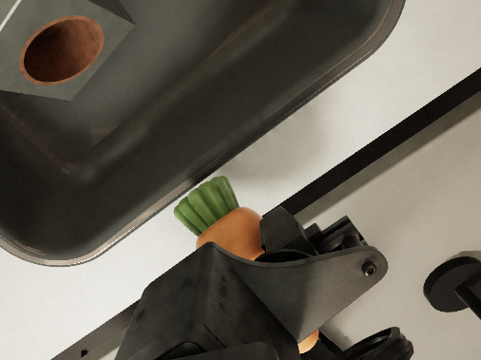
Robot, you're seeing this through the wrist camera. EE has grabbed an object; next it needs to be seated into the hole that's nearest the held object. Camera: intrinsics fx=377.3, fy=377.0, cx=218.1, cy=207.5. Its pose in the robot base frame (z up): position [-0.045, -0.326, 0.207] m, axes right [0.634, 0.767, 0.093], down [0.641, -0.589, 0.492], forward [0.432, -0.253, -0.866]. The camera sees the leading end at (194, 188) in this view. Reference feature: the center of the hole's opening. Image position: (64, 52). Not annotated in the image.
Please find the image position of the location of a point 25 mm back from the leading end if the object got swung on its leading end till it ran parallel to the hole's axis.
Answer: (225, 230)
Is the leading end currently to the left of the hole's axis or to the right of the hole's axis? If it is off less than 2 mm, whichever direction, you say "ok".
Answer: Right
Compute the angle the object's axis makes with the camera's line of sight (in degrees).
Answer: 80°
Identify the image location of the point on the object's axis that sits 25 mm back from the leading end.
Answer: (224, 230)
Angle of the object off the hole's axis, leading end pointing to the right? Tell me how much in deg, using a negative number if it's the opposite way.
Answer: 0
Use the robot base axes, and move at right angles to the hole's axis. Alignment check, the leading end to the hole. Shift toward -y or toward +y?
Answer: -y
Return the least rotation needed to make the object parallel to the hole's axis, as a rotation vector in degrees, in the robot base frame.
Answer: [0, 0, 0]
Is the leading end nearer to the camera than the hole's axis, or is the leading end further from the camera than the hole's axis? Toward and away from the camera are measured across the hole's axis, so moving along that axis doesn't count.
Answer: Further
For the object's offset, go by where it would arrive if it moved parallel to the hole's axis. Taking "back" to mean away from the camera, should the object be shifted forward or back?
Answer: forward
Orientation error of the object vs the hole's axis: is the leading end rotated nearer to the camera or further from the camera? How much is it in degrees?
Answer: 0°
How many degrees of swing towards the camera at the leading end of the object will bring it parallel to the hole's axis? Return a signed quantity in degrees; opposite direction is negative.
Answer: 0
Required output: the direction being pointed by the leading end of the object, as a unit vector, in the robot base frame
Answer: [-0.84, 0.01, -0.54]
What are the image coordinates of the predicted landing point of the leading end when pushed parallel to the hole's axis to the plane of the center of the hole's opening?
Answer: (102, 60)
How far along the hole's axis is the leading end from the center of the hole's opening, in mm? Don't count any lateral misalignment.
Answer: 81.0 mm
